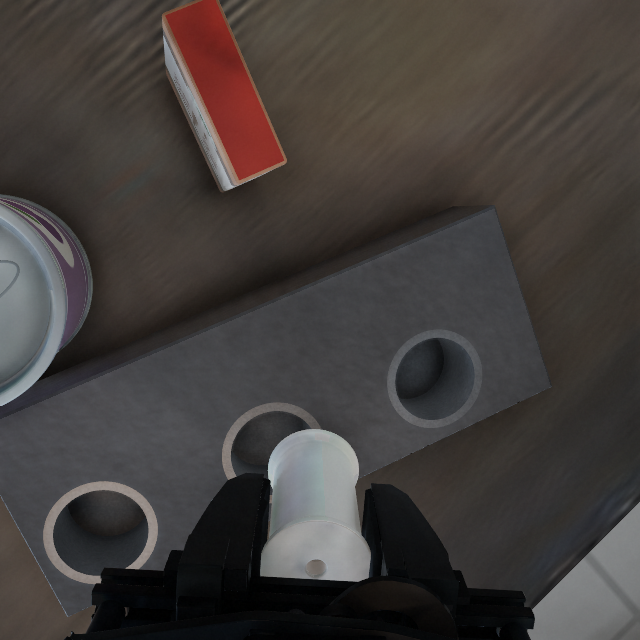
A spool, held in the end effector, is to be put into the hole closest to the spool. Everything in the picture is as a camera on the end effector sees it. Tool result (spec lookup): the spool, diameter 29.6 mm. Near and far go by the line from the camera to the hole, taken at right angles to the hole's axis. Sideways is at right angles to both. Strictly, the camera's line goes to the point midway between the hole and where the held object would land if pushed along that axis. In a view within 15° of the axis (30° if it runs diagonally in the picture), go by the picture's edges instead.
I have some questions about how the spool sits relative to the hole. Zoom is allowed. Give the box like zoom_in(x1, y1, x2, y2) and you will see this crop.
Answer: zoom_in(200, 350, 470, 620)
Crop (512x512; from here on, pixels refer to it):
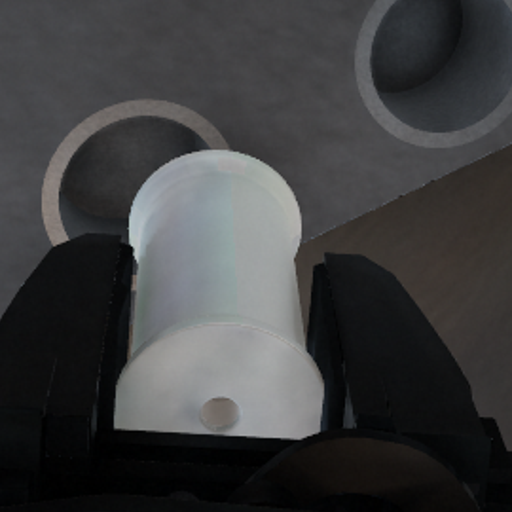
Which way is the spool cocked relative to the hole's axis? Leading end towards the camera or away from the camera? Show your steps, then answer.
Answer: Leading end at [215, 225]
30 mm back along its center line: [218, 333]
If it were straight, that would be at [255, 301]
The difference has a component of 14.3 px away from the camera
At about 6.09 px/mm, that's 14.3 / 6.09 = 2.3 mm
Its back end leans asin(2.3 / 30) = 4° that way, so its leading end points towards the camera
Final answer: towards
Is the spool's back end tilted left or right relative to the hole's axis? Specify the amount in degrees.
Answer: 14° left
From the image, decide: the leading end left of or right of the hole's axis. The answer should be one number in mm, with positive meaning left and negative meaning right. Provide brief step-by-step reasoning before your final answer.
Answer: Leading end at [215, 225], hole at [142, 196]
Gap along the axis ≈ 18.7 mm
Pushed straight in, it lands at [194, 188]
Its miss has a component of 51.0 px right
Scale that way ≈ 5.41 px/mm
Offset = 51.0 / 5.41 = 9.4 mm
Final answer: -9.4
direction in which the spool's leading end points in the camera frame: [-0.03, -0.32, 0.95]
